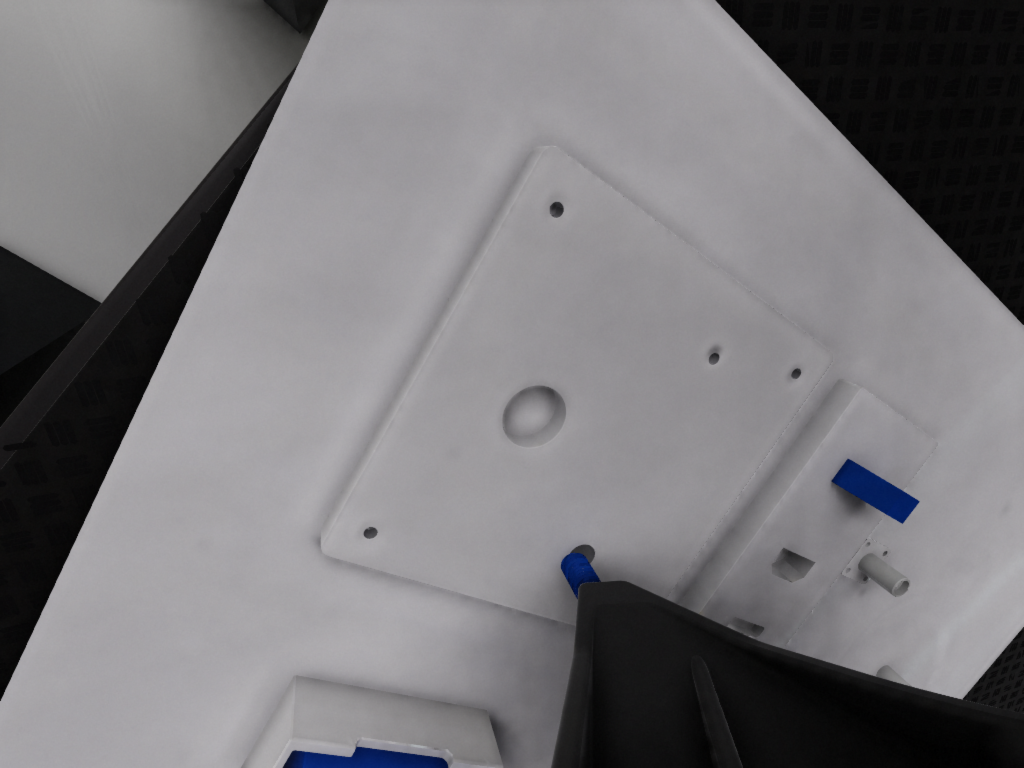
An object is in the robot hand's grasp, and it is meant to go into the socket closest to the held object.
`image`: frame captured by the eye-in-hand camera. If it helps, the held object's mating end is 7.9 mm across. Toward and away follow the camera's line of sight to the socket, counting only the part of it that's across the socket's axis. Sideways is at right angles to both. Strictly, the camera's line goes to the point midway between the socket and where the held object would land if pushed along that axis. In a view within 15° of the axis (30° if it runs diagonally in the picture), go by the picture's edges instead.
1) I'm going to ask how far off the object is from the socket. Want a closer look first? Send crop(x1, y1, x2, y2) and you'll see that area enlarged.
crop(500, 520, 600, 620)
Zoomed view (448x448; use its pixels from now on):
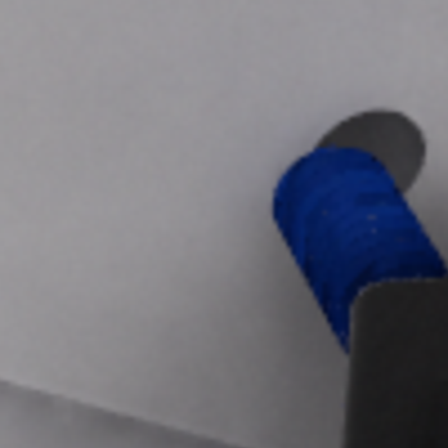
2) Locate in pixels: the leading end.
(331, 196)
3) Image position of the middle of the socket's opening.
(366, 166)
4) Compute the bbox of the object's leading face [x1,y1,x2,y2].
[272, 141, 389, 250]
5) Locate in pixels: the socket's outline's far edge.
(391, 207)
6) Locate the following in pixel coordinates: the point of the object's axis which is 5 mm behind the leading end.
(356, 240)
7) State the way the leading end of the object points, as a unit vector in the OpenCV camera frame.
[-0.22, -0.25, 0.94]
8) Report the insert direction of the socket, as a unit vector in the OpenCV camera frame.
[-0.29, -0.35, 0.89]
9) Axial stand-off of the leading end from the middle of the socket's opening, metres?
0.002 m
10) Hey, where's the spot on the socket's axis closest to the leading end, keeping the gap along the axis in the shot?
(376, 182)
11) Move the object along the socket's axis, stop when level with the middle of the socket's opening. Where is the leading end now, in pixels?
(321, 180)
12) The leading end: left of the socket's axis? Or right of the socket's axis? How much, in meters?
left, 0.003 m
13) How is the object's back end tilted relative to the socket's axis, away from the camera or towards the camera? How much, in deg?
towards, 7.8°
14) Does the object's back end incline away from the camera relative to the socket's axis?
no
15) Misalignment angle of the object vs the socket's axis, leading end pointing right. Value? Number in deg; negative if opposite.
+1.0
